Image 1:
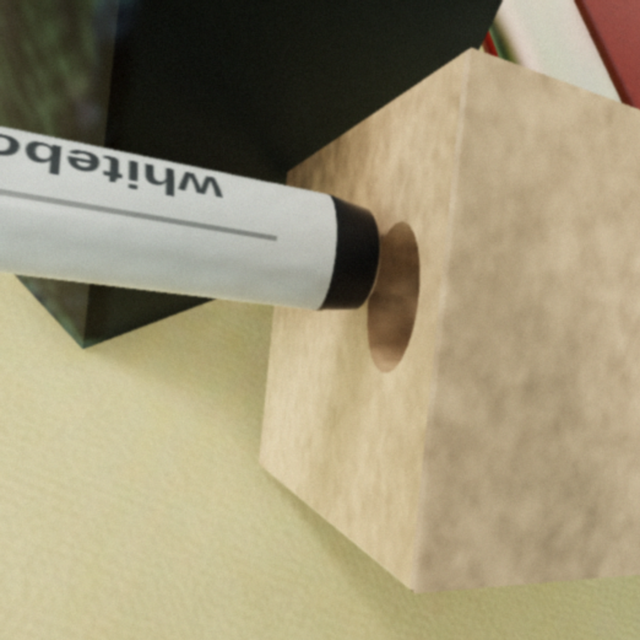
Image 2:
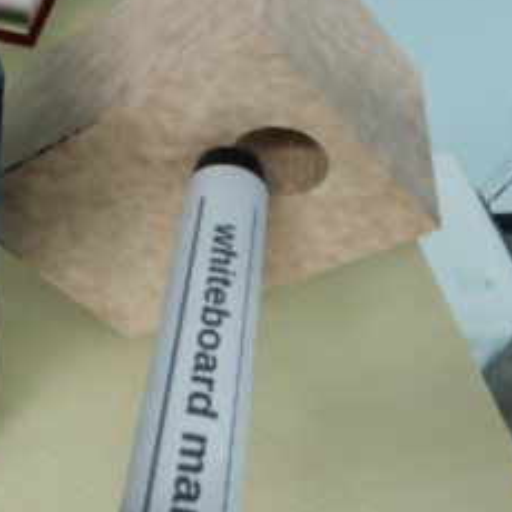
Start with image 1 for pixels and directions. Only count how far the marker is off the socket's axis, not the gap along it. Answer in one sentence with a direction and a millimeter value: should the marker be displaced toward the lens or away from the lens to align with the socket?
It should be displaced 9 mm toward the lens.

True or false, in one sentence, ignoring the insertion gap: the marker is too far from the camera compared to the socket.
True, it is too far from the camera.

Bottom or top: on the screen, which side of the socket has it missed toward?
top

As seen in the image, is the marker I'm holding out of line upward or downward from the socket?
upward

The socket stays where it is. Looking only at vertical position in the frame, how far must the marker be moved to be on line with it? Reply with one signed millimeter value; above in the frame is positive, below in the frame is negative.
-5 mm
